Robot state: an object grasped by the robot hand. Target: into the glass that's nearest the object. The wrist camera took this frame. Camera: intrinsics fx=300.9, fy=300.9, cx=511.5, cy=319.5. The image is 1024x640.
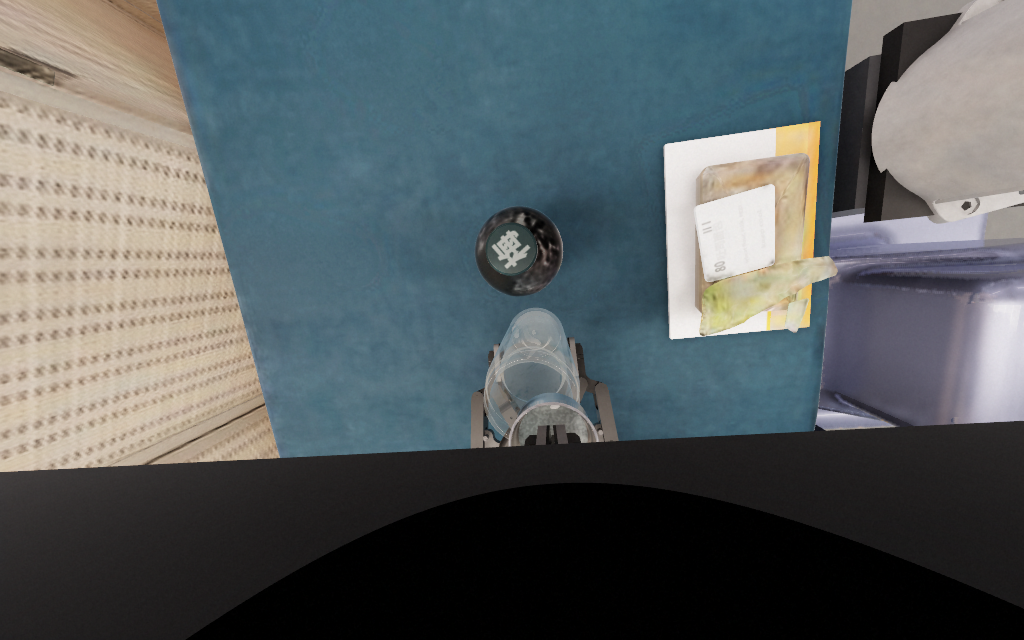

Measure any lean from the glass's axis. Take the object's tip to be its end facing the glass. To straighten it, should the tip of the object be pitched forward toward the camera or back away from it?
The tip should be pitched forward toward the camera.
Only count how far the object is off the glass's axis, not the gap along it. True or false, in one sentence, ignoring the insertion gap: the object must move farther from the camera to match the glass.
False, it must not move farther from the camera.
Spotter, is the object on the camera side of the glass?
No
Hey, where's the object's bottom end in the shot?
[552, 429]
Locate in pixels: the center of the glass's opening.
[530, 402]
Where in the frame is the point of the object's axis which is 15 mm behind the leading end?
[552, 440]
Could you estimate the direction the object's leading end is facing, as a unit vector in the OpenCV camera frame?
[0.11, -0.09, 0.99]
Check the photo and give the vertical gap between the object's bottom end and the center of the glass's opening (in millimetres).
3 mm
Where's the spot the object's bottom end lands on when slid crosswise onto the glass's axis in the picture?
[530, 405]
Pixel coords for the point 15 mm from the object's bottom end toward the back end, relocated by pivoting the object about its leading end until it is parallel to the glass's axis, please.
[553, 443]
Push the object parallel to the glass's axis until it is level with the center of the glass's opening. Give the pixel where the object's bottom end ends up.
[552, 426]
